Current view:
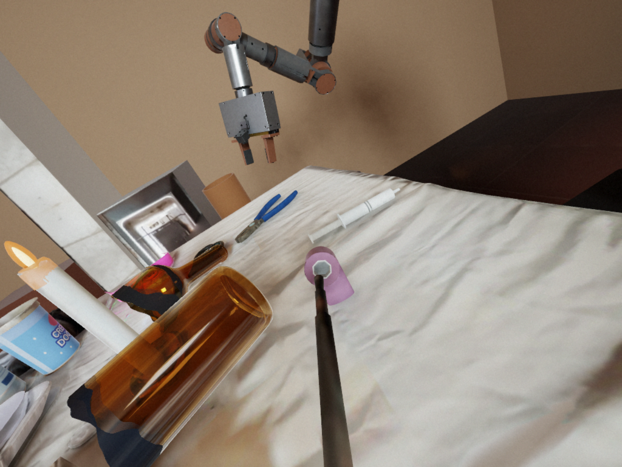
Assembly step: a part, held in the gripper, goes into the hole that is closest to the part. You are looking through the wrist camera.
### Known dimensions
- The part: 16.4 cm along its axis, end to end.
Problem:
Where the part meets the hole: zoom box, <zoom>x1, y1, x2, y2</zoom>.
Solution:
<zoom>260, 220, 360, 320</zoom>
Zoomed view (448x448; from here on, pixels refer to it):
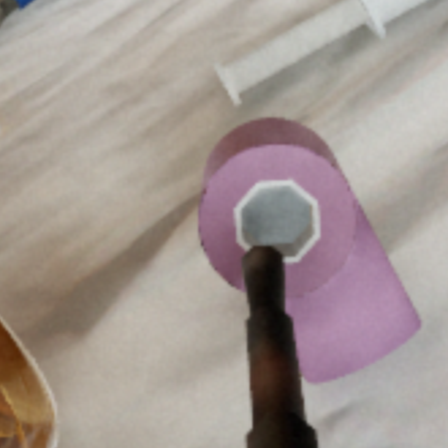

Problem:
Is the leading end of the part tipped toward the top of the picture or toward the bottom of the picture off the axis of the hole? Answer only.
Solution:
up

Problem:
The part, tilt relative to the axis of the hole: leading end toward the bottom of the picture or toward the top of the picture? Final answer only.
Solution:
up

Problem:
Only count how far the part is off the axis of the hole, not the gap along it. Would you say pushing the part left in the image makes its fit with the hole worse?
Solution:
Yes

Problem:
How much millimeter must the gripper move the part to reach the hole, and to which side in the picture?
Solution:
3 mm to the right

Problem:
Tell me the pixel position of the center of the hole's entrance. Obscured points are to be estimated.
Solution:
[277, 222]

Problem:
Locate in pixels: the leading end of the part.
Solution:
[262, 261]

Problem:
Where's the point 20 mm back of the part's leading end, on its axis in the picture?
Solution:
[269, 328]

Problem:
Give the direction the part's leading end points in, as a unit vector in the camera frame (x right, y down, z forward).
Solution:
[-0.02, -0.31, 0.95]

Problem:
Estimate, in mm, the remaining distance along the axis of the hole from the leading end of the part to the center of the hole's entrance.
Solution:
Unclear from nearly end-on: roughly 17 to 41 mm. A look from the side would settle it.

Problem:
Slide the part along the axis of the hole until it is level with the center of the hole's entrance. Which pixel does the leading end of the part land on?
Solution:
[258, 224]

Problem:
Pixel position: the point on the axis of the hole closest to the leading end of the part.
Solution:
[283, 259]

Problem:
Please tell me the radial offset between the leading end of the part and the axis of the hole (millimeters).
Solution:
3 mm

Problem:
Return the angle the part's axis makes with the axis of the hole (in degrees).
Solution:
12.7 degrees
